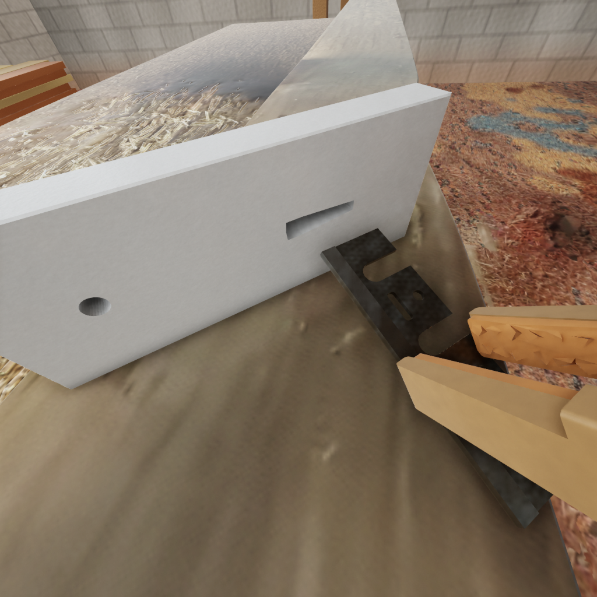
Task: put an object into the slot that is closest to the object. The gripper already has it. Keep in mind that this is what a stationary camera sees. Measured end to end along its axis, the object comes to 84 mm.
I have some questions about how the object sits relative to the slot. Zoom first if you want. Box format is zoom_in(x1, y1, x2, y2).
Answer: zoom_in(250, 150, 530, 430)
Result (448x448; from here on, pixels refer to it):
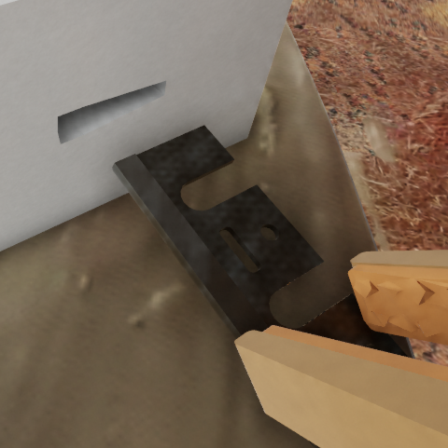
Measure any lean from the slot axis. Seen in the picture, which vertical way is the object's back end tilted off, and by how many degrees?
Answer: Down, 8°
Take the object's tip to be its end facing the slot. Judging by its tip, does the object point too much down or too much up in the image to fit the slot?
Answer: up
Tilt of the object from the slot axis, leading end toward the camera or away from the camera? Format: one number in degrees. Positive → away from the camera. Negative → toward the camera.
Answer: -11
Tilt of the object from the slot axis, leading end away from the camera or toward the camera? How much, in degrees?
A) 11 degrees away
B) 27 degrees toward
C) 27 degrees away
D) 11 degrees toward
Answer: D
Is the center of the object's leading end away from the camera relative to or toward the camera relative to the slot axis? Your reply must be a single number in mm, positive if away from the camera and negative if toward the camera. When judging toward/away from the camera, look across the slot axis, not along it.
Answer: 4.0
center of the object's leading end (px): (159, 146)
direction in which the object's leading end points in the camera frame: [-0.50, -0.79, 0.36]
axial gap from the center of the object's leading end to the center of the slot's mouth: 13.9 mm
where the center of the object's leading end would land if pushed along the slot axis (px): (124, 114)
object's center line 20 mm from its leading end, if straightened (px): (221, 202)
